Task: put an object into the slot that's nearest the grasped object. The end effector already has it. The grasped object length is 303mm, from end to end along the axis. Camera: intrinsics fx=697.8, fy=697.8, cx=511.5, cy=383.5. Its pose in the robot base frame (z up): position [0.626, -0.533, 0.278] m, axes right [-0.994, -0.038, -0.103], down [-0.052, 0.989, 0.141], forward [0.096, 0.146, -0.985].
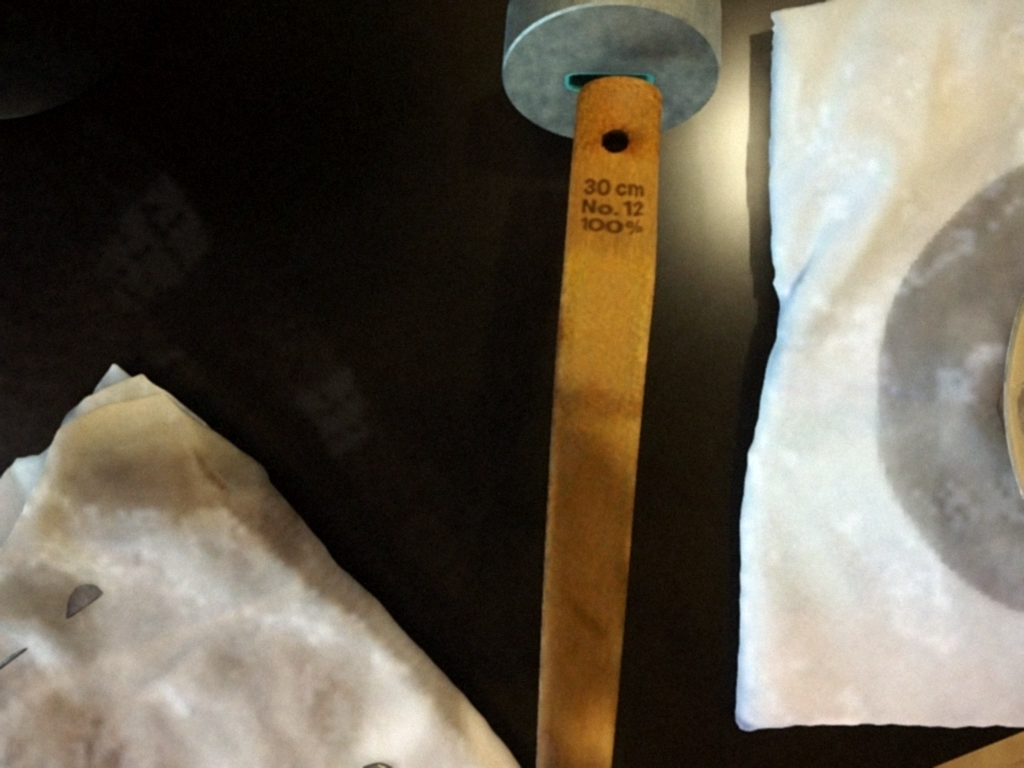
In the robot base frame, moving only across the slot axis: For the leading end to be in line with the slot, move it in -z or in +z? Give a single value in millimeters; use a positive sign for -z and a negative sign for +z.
+11
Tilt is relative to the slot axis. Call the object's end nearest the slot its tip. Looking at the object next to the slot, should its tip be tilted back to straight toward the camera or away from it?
Its tip should be tilted back toward the camera.
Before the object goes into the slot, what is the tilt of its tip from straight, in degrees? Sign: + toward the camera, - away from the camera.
-5.4°
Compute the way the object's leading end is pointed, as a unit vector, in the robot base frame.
[-0.02, -0.90, -0.44]
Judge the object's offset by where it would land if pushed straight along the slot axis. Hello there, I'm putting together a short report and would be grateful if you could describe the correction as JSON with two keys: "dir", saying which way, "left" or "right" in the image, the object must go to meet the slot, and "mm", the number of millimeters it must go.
{"dir": "left", "mm": 3}
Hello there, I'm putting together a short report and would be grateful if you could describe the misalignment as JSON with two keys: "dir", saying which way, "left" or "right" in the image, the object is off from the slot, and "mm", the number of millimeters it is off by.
{"dir": "right", "mm": 3}
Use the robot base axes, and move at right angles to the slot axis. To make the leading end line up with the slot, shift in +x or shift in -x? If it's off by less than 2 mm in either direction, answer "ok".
+x
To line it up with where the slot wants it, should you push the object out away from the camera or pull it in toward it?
Push out
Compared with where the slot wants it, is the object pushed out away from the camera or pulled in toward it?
Pulled in
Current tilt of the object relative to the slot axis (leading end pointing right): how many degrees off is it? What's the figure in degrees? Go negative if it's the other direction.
+0.8
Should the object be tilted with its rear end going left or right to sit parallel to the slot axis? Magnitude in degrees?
0.8 deg right
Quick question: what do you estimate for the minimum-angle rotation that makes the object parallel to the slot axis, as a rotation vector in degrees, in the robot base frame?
[-5, 0, 1]
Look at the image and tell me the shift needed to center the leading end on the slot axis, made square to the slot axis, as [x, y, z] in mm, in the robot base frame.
[2.7, 4.1, -10.8]
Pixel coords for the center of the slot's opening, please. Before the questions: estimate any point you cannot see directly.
(608, 83)
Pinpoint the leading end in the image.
(619, 84)
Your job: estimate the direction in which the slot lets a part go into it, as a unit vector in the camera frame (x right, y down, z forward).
[0.07, -0.97, 0.21]
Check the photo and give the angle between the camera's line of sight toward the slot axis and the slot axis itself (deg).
54.1
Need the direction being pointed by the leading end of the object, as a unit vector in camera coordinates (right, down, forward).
[0.10, -0.95, 0.30]
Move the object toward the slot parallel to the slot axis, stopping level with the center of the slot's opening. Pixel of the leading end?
(620, 56)
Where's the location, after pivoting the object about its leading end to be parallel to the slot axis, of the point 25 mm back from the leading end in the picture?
(615, 169)
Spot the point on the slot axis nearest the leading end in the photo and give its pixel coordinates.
(607, 110)
